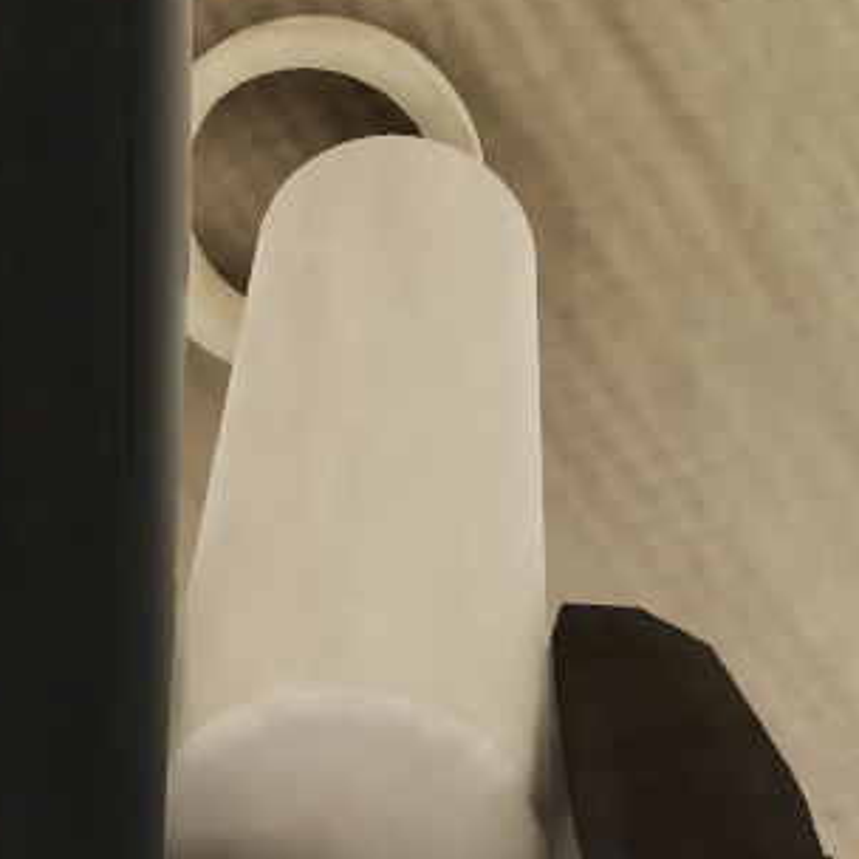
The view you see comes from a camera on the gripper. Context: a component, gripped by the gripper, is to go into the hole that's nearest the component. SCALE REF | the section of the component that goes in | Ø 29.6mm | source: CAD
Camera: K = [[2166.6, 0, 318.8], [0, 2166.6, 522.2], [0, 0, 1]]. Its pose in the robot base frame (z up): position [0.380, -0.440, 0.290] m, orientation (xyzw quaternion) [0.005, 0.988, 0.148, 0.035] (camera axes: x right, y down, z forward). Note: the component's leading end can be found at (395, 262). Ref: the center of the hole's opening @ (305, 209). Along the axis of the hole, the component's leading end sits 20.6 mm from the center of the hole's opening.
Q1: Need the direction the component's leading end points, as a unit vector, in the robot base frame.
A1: [-0.03, -0.30, -0.95]

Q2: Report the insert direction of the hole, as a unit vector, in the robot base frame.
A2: [0.00, 0.00, -1.00]

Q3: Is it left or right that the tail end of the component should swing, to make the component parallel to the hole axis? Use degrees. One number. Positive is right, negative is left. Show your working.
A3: Leading end at (395, 262)
50 mm back along its center line: (362, 532)
If it were straight, that would be at (375, 369)
The difference has a component of 13.4 px left
At about 11.7 px/mm, that's 13.4 / 11.7 = 1.1 mm
Its tail end leans asin(1.1 / 50) = 1° that way, so its leading end points right
=> 1

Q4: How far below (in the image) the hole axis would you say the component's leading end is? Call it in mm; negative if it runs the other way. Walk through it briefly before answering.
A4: Leading end at (395, 262), hole at (305, 209)
Gap along the axis ≈ 20.6 mm
Pushed straight in, it lands at (401, 230)
Its miss has a component of 20.1 px down in the image
Scale that way ≈ 8.67 px/mm
Offset = 20.1 / 8.67 = 2.3 mm
=> 2.3

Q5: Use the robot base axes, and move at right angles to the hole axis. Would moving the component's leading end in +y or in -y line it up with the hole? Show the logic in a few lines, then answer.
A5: Move right ≈ -11.1 mm, along [-1.00, 0.02, 0.00]
Move down in the image ≈ -2.3 mm, along [0.02, 1.00, 0.00]
y: -11.1 × 0.02 + -2.3 × 1.0 = -2.5 mm
=> -y

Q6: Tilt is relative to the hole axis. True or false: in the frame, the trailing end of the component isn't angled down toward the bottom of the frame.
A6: False
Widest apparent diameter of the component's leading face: 278 px
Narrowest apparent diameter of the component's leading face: 246 px
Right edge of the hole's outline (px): (447, 211)
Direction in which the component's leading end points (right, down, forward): [0.09, -0.57, 0.82]
